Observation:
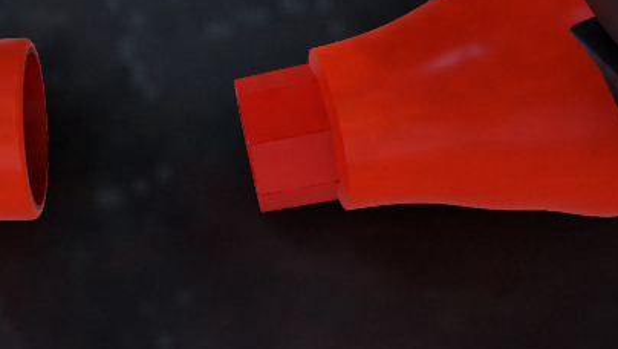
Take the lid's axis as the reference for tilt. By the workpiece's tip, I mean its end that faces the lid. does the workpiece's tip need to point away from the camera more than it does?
no

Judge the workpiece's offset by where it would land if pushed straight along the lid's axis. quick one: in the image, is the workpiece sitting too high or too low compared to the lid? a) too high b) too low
b

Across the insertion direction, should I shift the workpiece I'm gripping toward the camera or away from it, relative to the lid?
I should shift it toward the camera.

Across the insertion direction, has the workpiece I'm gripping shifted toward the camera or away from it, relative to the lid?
It has shifted away from the camera.

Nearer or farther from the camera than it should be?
farther

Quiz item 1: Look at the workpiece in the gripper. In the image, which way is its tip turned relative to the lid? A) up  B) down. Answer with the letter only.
B

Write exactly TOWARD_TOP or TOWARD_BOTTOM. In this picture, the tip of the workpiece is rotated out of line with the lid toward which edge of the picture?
TOWARD_BOTTOM
